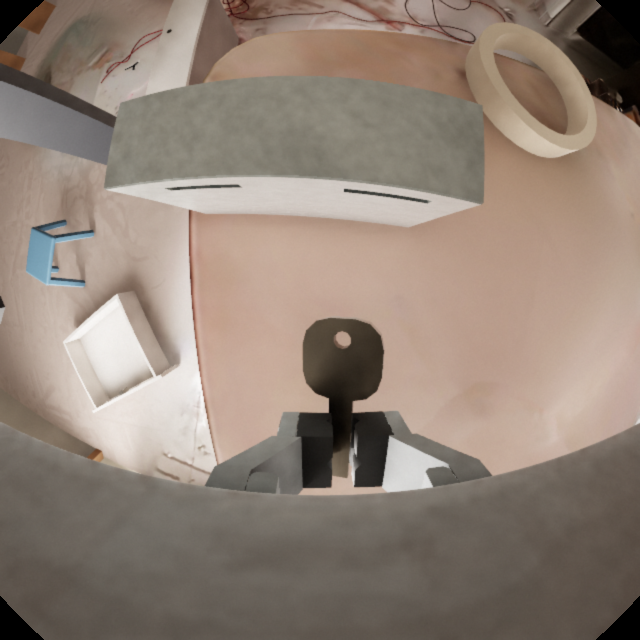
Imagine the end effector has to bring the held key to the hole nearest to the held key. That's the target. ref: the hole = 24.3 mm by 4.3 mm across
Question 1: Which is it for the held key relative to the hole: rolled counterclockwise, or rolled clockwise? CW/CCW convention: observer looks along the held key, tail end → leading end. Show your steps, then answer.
Across its leading end, its midline runs from (316, 316) to (372, 319)
Matched to the hole, that would run from (314, 317) to (372, 318)
So it's rolled about 14° counterclockwise
Final answer: counterclockwise

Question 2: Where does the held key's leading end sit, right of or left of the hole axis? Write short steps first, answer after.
Leading end at (343, 317), hole at (388, 195)
Gap along the axis ≈ 34.8 mm
Pushed straight in, it lands at (355, 190)
Its miss has a component of 32.5 px left
Scale that way ≈ 3.71 px/mm
Offset = 32.5 / 3.71 = 8.8 mm
Final answer: left

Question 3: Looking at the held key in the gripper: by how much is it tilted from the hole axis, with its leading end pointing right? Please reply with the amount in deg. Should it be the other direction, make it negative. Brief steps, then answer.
Leading end at (343, 317)
50 mm back along its center line: (338, 466)
If it were straight, that would be at (326, 460)
The difference has a component of 12.5 px right
At about 2.97 px/mm, that's 12.5 / 2.97 = 4.2 mm
Its tail end leans asin(4.2 / 50) = 5° that way, so its leading end points left
Final answer: -5

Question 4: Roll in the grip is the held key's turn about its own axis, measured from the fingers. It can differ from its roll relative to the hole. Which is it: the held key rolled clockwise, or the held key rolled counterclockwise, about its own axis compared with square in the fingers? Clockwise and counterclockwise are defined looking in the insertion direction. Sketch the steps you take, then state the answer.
Across its leading end, its midline runs from (316, 316) to (372, 319)
Square in the fingers, that would run from (314, 317) to (372, 317)
So it's rolled about 17° counterclockwise
Final answer: counterclockwise

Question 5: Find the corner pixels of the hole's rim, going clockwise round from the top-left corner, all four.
(344, 188), (432, 201), (427, 203), (343, 192)

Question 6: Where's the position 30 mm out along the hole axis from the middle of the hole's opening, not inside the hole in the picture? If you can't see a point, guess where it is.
(377, 302)

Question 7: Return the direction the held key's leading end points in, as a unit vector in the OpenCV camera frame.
[0.01, -0.98, -0.18]

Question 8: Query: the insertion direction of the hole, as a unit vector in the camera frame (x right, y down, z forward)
[0.09, -0.97, -0.23]

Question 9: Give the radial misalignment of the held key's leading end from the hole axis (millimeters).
9.2 mm

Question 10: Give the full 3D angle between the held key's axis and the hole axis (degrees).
5 degrees
